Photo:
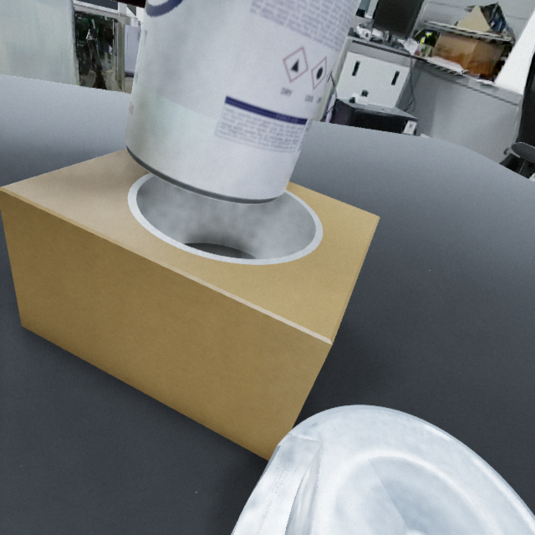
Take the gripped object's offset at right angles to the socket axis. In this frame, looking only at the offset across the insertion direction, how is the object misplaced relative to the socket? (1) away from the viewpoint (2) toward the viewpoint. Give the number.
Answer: 1

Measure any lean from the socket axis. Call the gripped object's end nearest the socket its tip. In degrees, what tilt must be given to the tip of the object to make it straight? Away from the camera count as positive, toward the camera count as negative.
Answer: +3°

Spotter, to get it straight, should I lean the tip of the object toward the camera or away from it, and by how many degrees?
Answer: Away from the camera, 3°

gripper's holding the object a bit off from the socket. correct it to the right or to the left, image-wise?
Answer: to the right

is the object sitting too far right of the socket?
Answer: no

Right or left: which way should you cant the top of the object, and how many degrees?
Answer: Left, 6 degrees

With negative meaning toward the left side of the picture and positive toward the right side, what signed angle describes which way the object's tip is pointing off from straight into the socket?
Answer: -6°

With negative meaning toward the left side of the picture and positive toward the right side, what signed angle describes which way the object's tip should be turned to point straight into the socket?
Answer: +6°
